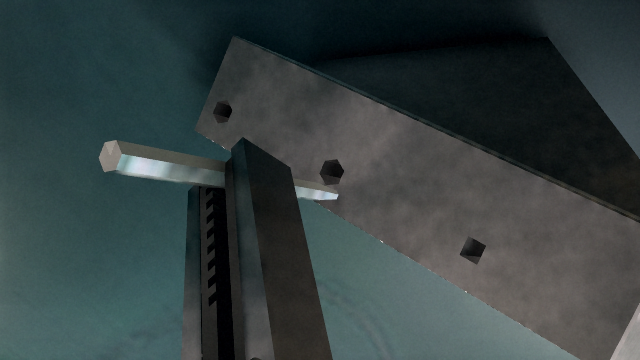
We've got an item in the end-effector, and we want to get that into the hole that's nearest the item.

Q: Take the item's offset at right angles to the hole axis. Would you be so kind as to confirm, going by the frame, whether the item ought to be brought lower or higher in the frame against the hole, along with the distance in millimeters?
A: Higher, 5.3 mm

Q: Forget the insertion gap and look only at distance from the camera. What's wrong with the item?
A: Too close to the camera.
